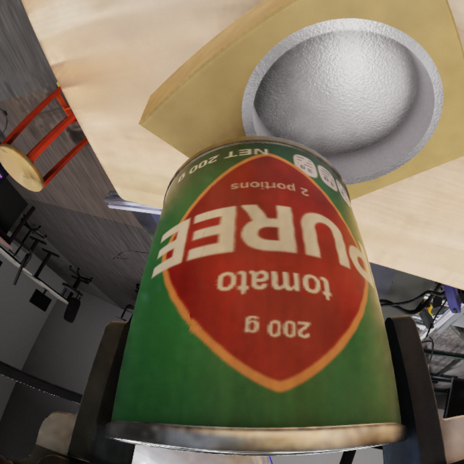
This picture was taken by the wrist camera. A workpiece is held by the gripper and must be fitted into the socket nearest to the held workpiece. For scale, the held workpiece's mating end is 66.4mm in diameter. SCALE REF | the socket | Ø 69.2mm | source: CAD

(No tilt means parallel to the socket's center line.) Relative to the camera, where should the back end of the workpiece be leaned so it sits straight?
Away from the camera
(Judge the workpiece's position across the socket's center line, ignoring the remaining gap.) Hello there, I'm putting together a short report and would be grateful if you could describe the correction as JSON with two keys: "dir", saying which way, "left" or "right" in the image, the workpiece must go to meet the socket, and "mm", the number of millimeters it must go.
{"dir": "right", "mm": 38.7}
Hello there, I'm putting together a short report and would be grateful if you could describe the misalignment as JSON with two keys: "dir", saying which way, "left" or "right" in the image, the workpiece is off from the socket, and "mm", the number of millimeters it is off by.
{"dir": "left", "mm": 38.7}
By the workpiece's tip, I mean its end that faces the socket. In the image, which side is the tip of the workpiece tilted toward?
Left
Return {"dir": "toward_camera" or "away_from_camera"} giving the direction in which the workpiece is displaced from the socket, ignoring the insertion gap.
{"dir": "away_from_camera"}
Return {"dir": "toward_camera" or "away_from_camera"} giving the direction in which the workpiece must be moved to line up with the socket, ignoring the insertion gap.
{"dir": "toward_camera"}
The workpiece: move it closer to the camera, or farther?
Closer
